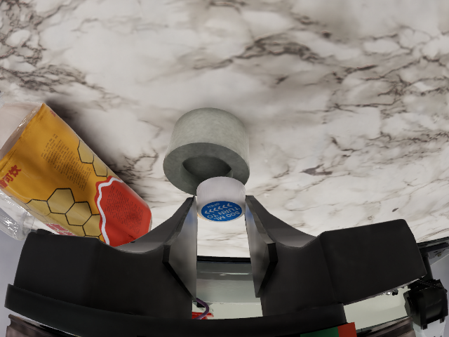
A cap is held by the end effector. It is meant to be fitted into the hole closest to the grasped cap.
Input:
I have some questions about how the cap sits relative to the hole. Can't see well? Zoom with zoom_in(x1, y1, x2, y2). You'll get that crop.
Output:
zoom_in(140, 120, 280, 260)
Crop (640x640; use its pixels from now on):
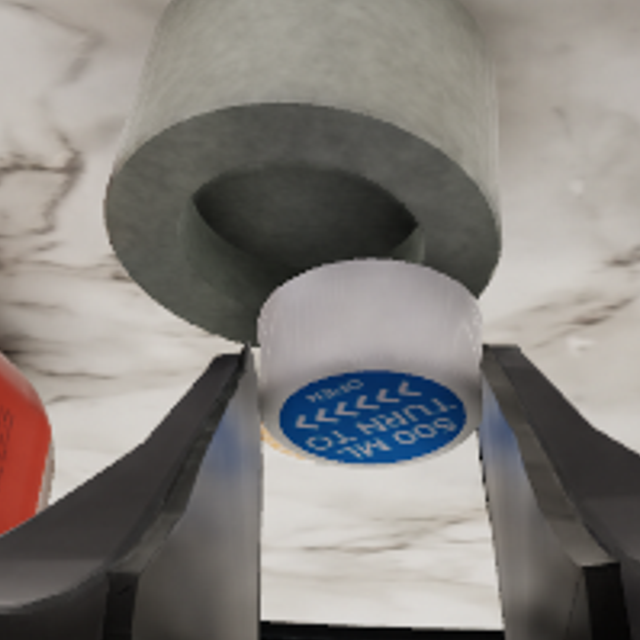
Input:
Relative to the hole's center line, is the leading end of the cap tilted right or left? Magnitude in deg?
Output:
3.9° left
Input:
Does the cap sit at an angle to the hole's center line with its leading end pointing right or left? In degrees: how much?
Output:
3.9° left
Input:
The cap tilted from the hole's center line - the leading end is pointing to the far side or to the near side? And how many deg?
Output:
0.7° to the far side
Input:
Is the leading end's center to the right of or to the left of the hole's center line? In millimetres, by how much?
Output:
10 mm right
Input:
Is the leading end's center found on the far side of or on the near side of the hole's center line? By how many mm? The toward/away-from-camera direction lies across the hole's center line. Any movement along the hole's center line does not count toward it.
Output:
14 mm to the far side
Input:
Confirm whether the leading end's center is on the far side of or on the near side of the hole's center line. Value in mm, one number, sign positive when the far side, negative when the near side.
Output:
+14
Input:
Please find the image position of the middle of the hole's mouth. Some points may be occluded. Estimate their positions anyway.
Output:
(300, 246)
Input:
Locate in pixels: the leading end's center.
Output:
(370, 327)
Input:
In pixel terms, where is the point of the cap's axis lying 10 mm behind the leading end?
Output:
(371, 389)
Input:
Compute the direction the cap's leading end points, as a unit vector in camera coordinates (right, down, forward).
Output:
[-0.03, -0.76, 0.65]
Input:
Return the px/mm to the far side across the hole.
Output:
4.8
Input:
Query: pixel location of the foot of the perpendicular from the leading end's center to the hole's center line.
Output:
(298, 260)
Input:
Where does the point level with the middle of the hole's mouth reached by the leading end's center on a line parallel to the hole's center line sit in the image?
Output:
(371, 314)
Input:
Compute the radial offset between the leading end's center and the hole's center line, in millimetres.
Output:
17
